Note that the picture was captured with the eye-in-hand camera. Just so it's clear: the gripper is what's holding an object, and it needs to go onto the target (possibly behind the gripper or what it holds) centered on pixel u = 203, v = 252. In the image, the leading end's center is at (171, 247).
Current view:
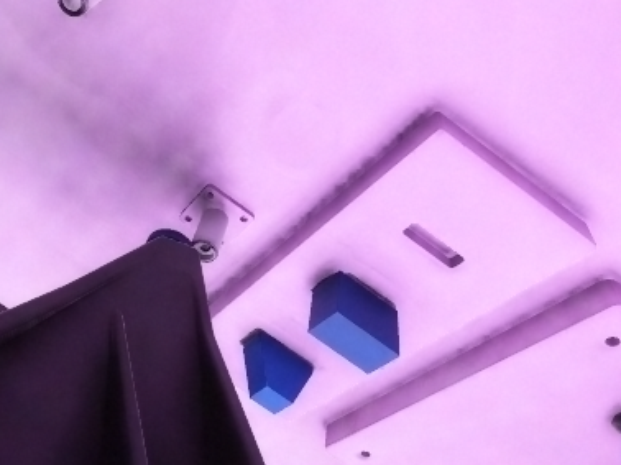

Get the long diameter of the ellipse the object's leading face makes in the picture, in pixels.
51 px
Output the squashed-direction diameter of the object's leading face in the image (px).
37 px
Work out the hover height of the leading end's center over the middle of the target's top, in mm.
2.2 mm
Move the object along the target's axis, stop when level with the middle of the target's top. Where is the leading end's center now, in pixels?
(173, 242)
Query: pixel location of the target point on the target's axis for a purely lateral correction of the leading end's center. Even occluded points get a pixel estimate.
(201, 257)
